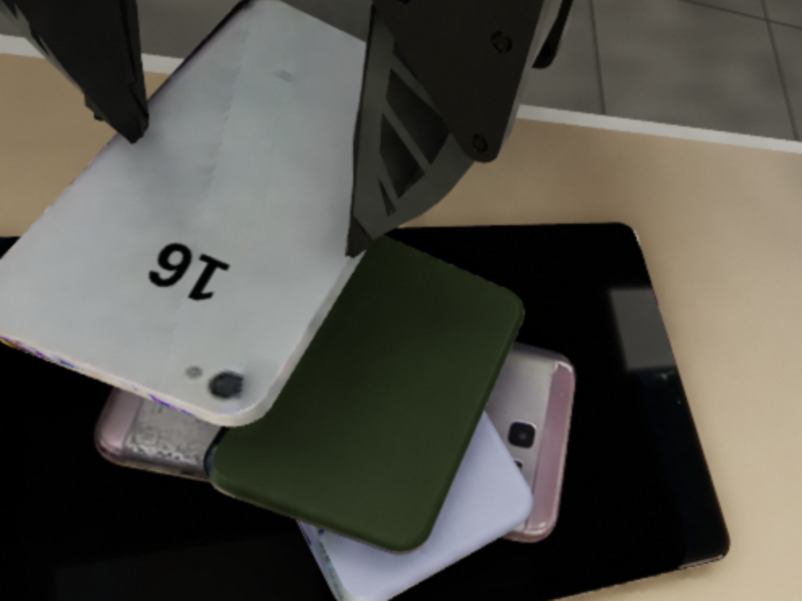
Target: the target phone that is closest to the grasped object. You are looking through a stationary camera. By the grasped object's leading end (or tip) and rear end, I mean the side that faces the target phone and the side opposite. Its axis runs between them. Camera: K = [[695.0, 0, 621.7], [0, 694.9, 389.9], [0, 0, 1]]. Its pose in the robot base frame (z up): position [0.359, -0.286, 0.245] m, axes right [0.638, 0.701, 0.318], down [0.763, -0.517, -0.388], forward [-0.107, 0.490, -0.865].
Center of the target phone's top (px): [382, 374]
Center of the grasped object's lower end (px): [253, 199]
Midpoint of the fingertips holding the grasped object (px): [251, 198]
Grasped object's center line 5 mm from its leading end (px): [250, 186]
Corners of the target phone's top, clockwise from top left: [351, 218], [531, 297], [419, 557], [189, 473]
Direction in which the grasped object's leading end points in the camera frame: [-0.32, 0.37, 0.87]
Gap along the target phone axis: 48 mm
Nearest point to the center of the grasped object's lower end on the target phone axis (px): [386, 296]
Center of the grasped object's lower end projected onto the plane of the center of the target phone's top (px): [275, 295]
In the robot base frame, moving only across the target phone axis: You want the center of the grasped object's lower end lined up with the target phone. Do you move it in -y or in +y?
+y
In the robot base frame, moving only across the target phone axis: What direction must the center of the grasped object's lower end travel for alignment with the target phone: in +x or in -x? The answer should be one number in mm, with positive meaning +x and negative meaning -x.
39
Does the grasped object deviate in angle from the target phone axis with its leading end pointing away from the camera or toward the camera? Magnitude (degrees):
Away, 1 deg
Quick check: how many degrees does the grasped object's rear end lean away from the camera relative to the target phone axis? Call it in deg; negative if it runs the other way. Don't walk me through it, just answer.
-1
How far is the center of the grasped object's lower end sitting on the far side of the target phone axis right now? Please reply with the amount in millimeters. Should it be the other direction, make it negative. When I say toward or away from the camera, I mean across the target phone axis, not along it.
29
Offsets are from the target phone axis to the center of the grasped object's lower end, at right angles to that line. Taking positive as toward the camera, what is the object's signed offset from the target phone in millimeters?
-29 mm
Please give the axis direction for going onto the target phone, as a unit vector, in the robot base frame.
[0.00, 0.00, -1.00]
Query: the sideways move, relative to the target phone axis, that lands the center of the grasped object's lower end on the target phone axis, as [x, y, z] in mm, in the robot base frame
[39.4, 11.1, 0.0]
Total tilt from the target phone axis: 1 deg
